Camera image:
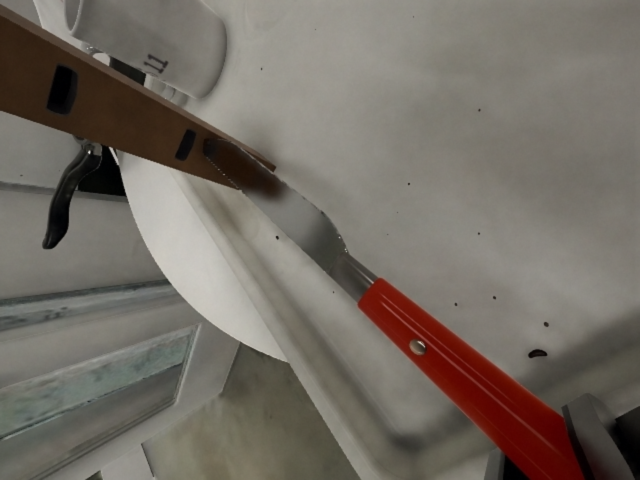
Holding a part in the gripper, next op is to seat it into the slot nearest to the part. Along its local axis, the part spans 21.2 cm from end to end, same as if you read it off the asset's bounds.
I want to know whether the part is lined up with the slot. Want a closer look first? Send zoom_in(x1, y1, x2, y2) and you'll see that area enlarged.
zoom_in(160, 100, 260, 200)
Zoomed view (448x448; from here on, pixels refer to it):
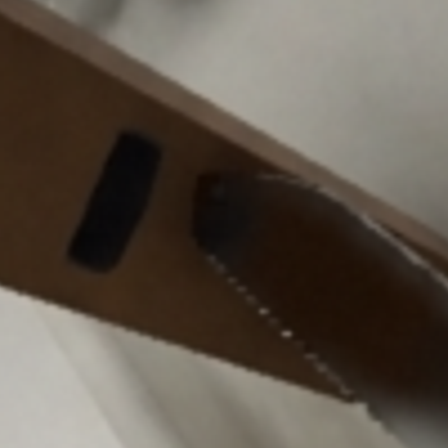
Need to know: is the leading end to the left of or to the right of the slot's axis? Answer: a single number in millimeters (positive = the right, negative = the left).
10
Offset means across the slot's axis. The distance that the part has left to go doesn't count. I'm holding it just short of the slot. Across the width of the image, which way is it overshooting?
To the right.
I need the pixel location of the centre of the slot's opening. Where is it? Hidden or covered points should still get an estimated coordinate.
(118, 204)
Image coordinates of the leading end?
(199, 184)
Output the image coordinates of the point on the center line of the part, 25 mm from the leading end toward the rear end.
(295, 268)
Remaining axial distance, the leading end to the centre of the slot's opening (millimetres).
1 mm
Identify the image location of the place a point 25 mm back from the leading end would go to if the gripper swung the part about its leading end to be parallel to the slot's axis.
(290, 270)
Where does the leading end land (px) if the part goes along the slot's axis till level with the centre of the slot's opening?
(195, 181)
